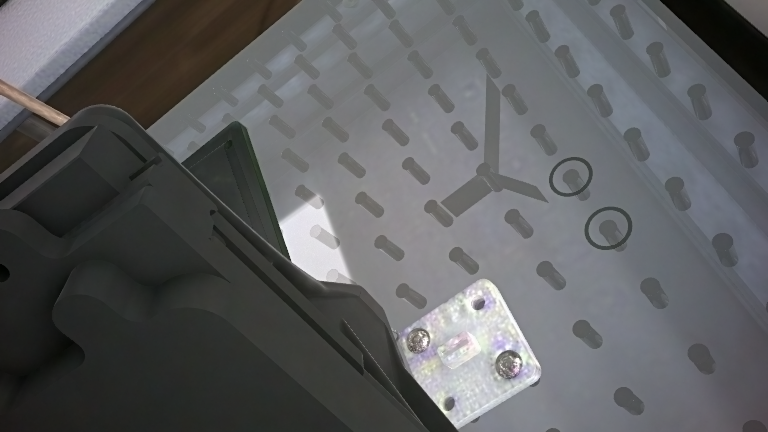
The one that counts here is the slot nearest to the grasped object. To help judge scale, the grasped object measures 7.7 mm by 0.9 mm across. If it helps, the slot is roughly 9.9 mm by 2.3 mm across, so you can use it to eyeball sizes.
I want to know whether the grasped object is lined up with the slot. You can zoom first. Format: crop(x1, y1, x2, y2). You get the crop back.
crop(380, 290, 510, 420)
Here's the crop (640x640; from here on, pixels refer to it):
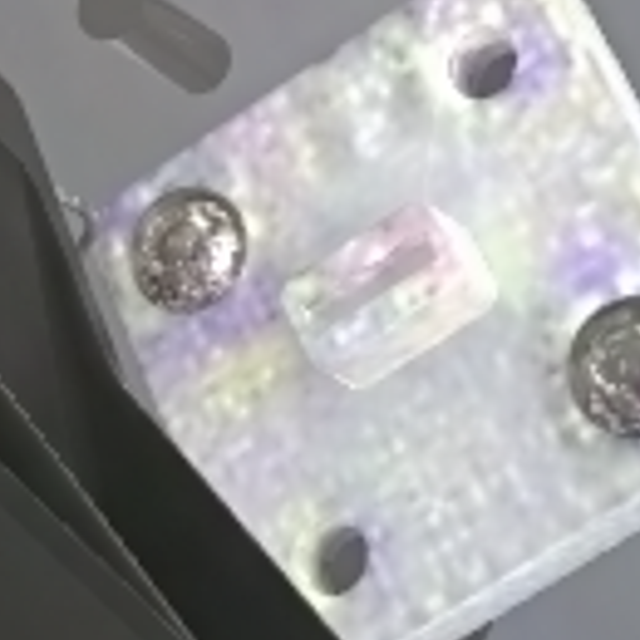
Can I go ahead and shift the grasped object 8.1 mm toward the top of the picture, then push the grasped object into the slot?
Not yet. Roll the grasped object 9.5 deg clockwise, as seen from its rear end. Then make that move, and push it straight in.
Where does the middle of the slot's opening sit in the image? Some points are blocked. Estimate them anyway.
[368, 282]
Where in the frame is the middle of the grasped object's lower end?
[74, 265]
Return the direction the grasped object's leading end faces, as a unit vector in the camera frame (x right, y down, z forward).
[0.52, 0.42, 0.74]
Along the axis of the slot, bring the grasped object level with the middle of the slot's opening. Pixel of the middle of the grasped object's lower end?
[314, 392]
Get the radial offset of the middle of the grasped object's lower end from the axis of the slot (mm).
8.1
